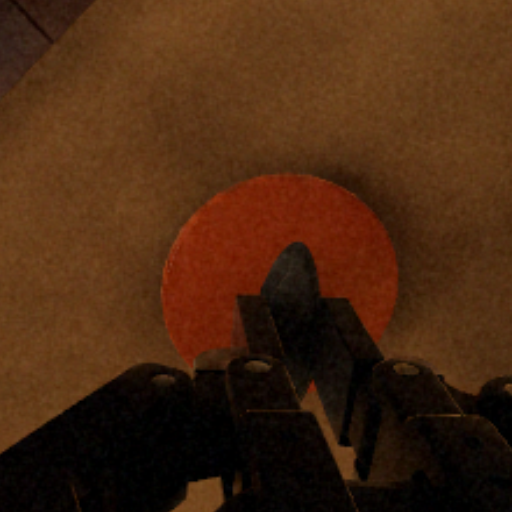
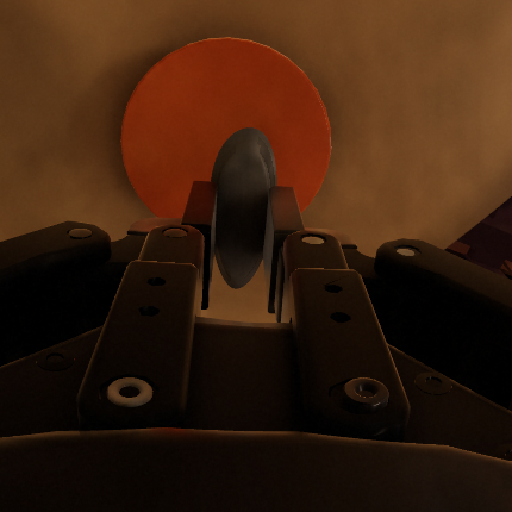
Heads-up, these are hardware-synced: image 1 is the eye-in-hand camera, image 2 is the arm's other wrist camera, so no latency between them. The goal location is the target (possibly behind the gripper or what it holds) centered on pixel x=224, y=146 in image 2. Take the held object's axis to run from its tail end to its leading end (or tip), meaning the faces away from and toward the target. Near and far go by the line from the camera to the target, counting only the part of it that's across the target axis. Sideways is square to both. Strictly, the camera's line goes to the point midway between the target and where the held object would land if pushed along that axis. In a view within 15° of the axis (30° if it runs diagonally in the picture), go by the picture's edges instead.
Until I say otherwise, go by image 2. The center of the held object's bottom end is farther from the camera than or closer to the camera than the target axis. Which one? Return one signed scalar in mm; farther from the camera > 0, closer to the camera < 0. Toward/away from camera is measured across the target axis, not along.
6.6
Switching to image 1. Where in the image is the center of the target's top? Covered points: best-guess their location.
[279, 298]
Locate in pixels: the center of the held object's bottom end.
[284, 336]
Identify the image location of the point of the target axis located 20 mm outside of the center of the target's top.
[291, 321]
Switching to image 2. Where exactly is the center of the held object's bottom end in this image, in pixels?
[242, 213]
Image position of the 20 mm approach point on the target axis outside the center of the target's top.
[221, 161]
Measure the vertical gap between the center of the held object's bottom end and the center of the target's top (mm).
47.4 mm
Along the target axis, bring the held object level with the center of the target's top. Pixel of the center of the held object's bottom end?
[245, 166]
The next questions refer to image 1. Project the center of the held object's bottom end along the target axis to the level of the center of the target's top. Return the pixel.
[258, 276]
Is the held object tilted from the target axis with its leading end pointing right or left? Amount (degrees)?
0 degrees
